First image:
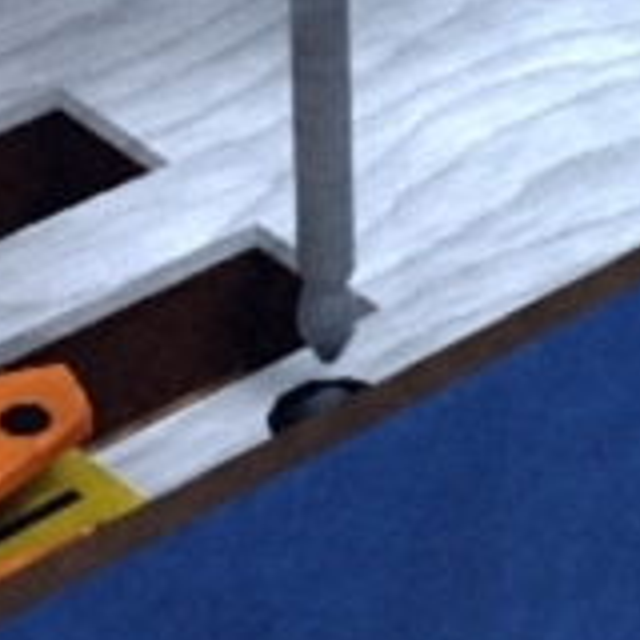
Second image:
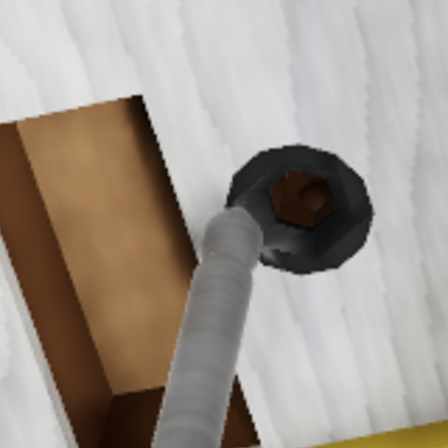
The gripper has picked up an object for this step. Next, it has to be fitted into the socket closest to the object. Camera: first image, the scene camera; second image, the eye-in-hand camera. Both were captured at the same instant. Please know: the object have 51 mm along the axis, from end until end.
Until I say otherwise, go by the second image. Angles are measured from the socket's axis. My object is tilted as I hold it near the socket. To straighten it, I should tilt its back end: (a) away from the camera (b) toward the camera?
b
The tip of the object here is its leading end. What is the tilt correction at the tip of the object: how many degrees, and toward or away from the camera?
3.7° away from the camera
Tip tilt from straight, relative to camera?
3.7° toward the camera.
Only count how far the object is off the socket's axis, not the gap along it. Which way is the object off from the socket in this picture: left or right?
left
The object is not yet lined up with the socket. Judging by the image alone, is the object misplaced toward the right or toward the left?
Toward the left
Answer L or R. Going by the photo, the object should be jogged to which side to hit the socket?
R
